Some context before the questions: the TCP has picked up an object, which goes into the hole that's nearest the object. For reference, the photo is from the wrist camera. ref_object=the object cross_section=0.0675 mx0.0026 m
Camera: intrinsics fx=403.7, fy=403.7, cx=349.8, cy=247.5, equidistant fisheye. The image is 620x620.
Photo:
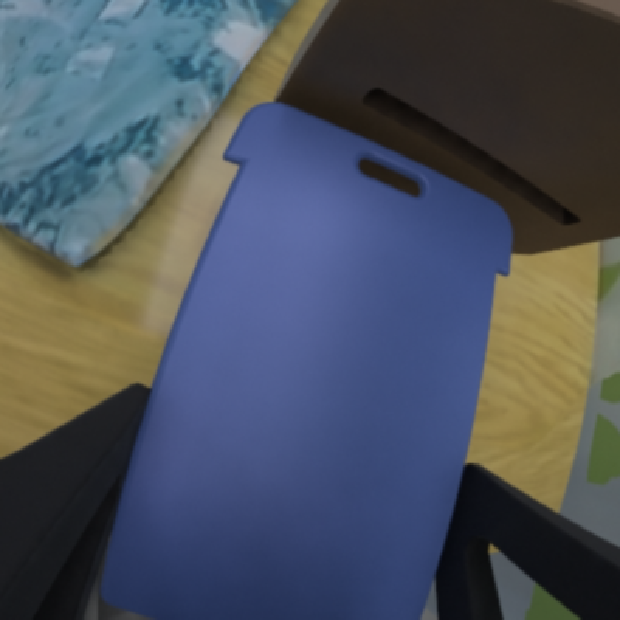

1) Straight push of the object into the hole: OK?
Not yet. Tilt the object's tail end 7 degrees further from the camera, pivoting on its leading end. Roll it 8 degrees clockwise, as seen from its tail end. Shift the object 22.6 mm to the right and 8.1 mm further from the camera. Then push it straight in.
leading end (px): [396, 154]
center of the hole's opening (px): [491, 167]
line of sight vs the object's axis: 51 degrees
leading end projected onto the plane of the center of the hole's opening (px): [401, 131]
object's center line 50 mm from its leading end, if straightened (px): [337, 380]
